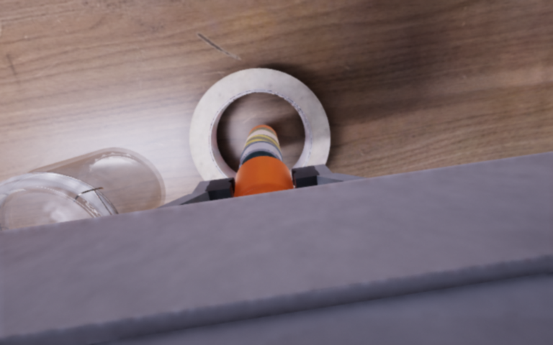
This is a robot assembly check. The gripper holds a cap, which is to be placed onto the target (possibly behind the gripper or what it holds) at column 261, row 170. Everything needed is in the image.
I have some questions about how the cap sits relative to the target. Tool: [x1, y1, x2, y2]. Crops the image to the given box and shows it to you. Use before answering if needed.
[190, 140, 310, 260]
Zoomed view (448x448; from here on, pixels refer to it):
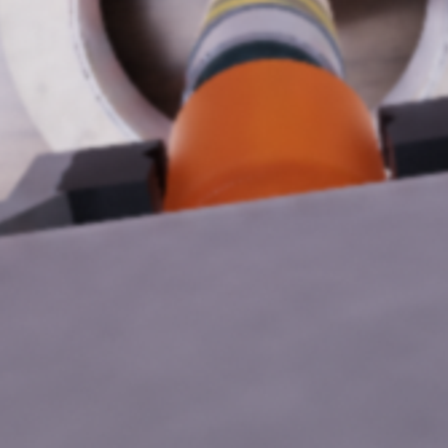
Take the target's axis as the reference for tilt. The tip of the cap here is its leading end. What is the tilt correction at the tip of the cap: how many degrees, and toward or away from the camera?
12.0° away from the camera
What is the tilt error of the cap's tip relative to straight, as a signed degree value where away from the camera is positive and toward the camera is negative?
-12.0°
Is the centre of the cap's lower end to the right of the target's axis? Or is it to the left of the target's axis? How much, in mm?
1.4 mm right
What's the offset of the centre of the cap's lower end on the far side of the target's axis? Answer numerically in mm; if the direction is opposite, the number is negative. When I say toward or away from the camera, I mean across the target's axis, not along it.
-0.6
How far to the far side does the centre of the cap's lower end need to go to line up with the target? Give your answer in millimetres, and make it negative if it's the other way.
0.6
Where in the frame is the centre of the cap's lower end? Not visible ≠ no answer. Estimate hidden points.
(273, 152)
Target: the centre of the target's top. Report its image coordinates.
(264, 113)
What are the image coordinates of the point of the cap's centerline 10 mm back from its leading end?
(277, 195)
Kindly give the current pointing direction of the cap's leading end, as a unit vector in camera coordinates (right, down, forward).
[-0.08, -0.49, 0.87]
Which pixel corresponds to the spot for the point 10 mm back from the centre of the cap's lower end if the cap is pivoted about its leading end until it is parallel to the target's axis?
(273, 179)
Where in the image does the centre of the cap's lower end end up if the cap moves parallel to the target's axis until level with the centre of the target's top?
(274, 110)
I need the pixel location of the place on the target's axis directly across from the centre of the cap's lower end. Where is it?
(262, 156)
